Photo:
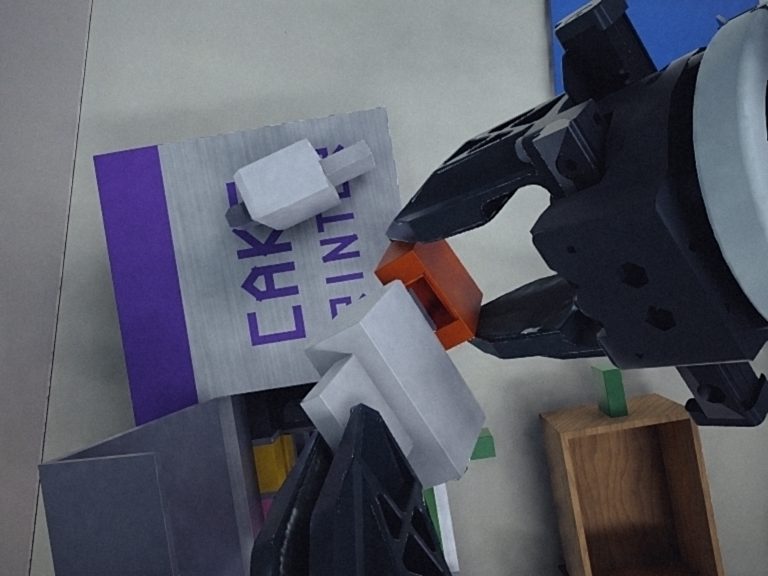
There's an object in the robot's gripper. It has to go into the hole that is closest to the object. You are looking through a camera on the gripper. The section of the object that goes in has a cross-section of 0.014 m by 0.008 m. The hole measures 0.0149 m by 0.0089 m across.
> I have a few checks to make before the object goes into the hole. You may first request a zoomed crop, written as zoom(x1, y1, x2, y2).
zoom(310, 230, 520, 440)
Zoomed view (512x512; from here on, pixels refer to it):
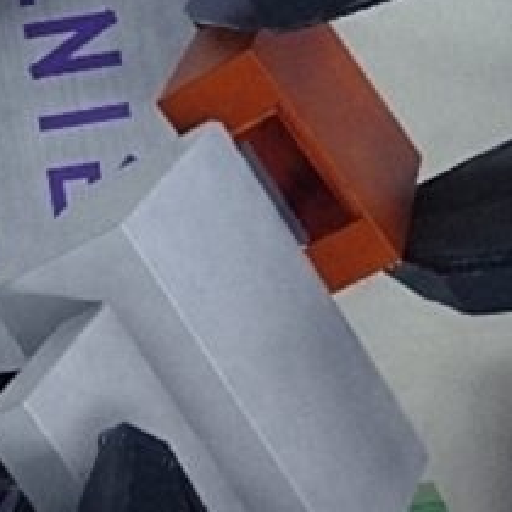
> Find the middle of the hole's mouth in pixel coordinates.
(279, 181)
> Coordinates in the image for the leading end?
(258, 193)
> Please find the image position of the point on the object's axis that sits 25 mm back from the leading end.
(183, 293)
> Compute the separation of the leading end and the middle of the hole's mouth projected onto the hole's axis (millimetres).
3.9
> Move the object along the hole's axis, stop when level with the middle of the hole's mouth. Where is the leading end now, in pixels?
(264, 177)
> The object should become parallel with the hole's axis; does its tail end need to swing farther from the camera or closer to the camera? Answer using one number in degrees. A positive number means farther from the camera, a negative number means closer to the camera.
+1
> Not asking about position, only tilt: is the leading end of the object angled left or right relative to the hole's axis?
right
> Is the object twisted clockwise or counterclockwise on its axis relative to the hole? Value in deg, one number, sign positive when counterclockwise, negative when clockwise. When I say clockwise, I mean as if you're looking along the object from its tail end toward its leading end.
-1
